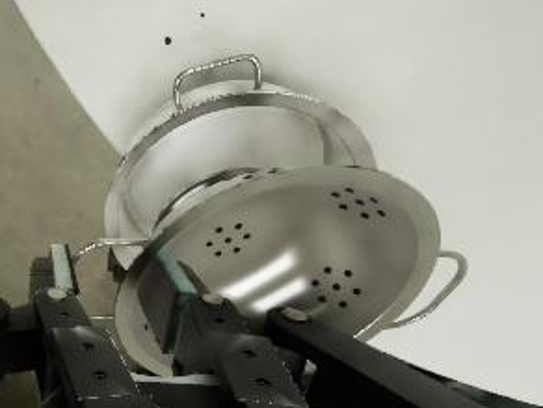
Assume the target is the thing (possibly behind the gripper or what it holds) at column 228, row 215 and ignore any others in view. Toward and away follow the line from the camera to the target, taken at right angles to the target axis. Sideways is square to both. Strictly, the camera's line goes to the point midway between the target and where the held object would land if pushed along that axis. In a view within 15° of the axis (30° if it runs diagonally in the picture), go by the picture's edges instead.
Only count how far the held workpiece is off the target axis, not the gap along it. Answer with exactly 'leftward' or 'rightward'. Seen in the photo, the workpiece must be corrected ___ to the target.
rightward
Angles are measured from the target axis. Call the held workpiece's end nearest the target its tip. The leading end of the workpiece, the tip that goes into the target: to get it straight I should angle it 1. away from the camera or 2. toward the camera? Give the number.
1
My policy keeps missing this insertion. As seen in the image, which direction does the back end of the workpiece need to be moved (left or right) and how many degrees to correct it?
Left, 9.6 degrees
